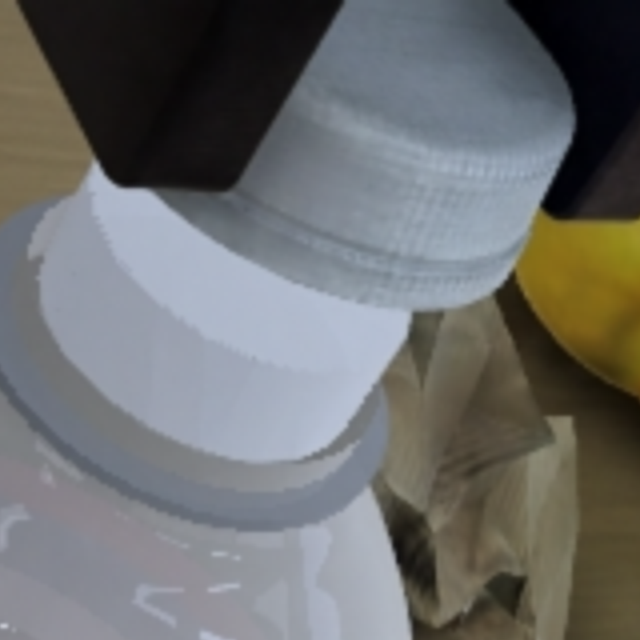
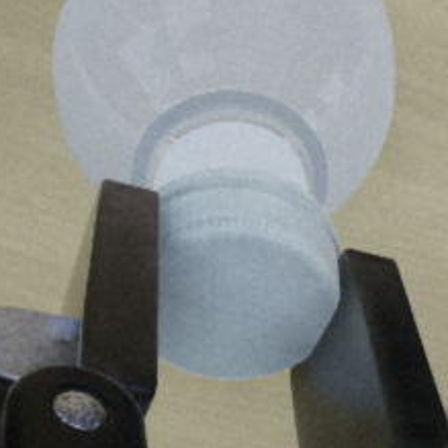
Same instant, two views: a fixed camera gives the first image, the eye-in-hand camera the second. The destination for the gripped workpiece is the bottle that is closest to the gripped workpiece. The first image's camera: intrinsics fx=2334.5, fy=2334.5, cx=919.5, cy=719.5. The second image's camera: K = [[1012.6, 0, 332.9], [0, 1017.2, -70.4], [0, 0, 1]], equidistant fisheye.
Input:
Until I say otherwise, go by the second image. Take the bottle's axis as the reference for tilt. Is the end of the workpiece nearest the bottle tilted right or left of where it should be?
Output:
right
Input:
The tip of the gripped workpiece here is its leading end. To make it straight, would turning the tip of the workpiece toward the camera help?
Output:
No
